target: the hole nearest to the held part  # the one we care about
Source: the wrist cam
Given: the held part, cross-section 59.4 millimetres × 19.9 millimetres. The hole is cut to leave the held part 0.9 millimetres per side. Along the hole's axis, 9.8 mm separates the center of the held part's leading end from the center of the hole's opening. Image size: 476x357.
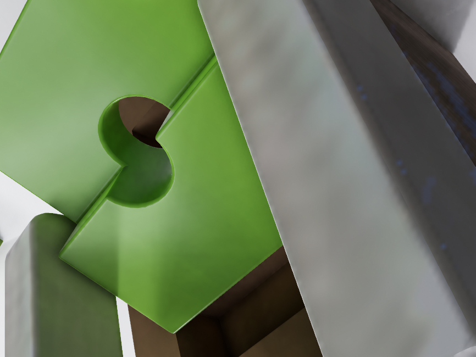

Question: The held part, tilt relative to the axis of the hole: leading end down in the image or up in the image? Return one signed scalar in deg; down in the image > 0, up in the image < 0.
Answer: 17

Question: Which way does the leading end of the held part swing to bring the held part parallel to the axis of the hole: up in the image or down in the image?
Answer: Up

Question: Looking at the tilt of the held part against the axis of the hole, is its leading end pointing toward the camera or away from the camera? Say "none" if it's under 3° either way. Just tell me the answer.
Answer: Toward

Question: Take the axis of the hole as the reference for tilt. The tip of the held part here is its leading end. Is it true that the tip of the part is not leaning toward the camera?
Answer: No

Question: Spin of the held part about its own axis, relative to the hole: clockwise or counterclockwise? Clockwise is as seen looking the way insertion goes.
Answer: Clockwise

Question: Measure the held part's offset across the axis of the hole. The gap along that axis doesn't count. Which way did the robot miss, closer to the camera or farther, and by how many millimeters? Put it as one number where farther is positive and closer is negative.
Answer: -6.5 mm
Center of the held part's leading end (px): (268, 228)
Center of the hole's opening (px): (266, 276)
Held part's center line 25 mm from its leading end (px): (164, 153)
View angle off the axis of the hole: 45°
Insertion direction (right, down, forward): [0.76, 0.33, 0.56]
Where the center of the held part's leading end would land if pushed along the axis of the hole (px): (301, 240)
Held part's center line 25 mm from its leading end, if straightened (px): (167, 192)
